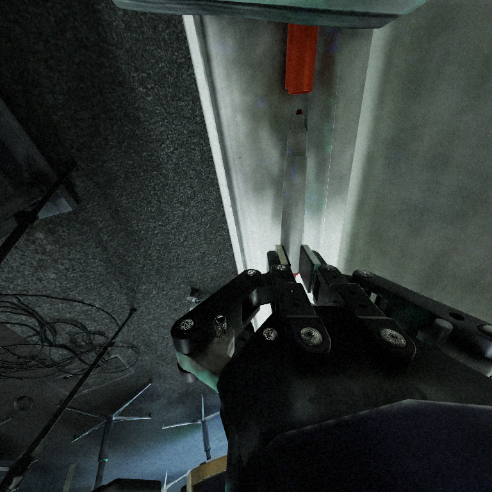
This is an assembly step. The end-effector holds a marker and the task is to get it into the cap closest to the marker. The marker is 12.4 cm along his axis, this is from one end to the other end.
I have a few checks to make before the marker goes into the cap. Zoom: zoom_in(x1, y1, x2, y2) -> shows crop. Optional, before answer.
zoom_in(250, 60, 350, 160)
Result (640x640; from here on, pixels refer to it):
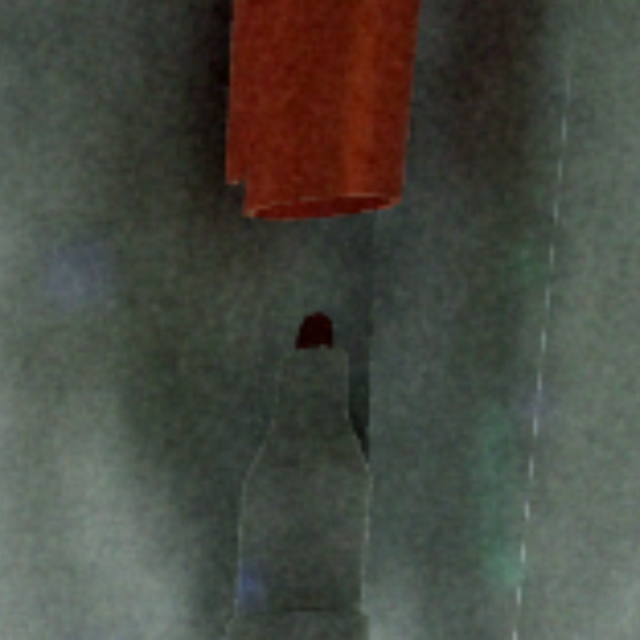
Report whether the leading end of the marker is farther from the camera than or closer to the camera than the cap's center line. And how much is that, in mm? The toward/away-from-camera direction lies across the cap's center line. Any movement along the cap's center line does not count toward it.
Hard to tell from this view: probably between 7 mm closer and 7 mm farther. I'd look again from closer, or from another side.
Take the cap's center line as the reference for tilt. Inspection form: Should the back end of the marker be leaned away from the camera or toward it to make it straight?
The back end should be leaned 16° away from the camera.
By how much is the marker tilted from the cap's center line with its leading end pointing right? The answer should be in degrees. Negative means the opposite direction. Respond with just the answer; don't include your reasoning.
-1
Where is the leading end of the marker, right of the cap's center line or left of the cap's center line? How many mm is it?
0 mm
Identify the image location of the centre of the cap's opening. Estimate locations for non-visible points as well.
[321, 207]
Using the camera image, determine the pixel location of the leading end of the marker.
[316, 315]
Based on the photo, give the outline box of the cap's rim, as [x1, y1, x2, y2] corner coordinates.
[253, 196, 391, 218]
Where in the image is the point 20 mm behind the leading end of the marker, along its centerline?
[303, 523]
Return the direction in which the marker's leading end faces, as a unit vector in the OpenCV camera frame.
[0.00, -0.96, -0.27]
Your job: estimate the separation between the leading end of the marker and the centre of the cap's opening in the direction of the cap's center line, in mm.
9
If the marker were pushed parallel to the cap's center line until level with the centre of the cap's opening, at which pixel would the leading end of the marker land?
[325, 205]
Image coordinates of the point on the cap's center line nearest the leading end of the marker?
[313, 316]
